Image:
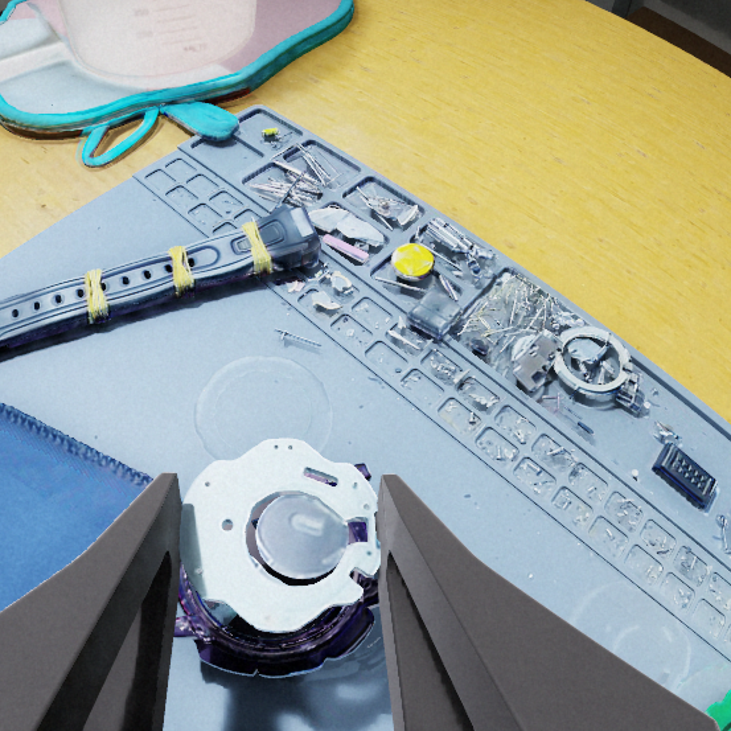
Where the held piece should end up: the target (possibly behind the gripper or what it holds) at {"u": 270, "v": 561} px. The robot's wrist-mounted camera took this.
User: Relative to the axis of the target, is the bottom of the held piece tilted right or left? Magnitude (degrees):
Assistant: Right, 1.4 degrees

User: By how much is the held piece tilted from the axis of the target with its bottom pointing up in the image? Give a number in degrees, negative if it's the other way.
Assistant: -2.0

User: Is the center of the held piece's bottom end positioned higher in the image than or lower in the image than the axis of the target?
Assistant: Lower

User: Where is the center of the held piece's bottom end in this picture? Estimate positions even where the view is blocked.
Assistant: [280, 534]

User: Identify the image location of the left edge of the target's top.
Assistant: [193, 559]

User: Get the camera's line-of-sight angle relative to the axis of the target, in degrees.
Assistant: 12.2 degrees

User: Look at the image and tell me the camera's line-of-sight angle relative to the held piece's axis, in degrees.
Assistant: 16.9 degrees

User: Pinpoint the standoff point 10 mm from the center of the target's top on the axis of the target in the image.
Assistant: [269, 552]

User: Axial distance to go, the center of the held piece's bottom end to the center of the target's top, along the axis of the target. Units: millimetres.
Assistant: Unclear when looking along the axis: about 27 to 43 mm. A look from the side would settle it.

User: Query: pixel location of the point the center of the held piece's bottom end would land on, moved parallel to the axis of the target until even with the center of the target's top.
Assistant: [281, 567]
